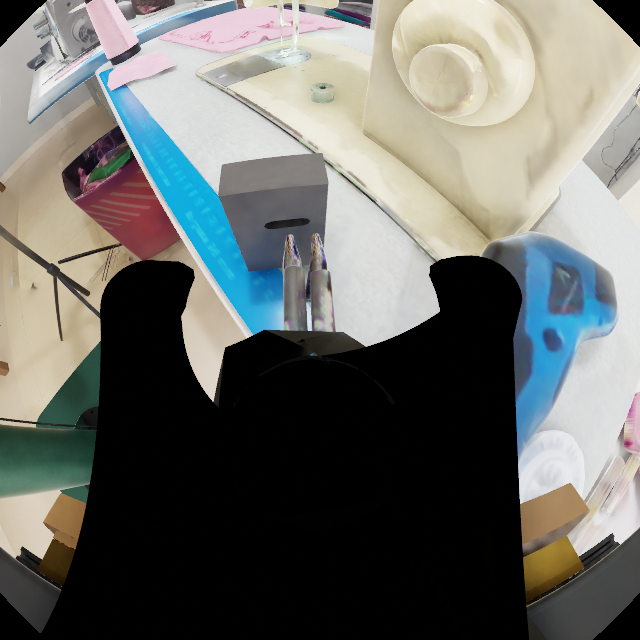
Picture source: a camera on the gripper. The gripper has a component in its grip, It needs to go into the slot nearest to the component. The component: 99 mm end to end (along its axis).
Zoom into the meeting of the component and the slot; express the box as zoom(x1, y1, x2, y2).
zoom(220, 180, 380, 340)
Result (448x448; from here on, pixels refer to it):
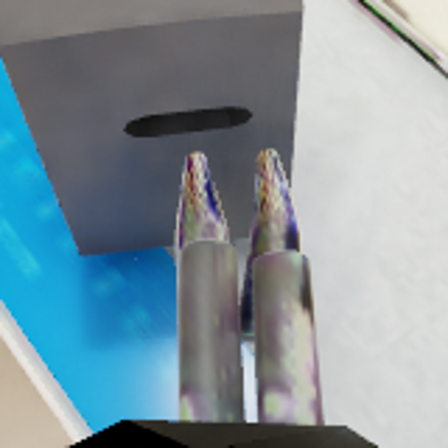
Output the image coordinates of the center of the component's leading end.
(231, 151)
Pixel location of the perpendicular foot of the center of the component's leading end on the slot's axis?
(191, 156)
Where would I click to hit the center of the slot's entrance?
(188, 122)
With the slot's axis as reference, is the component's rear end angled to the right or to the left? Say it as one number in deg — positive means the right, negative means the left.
-4
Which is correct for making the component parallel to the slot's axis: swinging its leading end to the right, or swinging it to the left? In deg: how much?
left, 4 deg
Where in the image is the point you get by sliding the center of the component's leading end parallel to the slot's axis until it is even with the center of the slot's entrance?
(227, 117)
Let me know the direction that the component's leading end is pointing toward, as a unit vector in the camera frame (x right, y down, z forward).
[-0.06, -0.94, 0.33]
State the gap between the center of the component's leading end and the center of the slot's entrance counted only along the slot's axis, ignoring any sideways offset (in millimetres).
6.0 mm
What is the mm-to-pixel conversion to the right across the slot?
7.1
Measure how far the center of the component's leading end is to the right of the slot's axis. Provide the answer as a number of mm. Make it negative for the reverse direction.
5.6
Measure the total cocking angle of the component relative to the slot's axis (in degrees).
4 deg
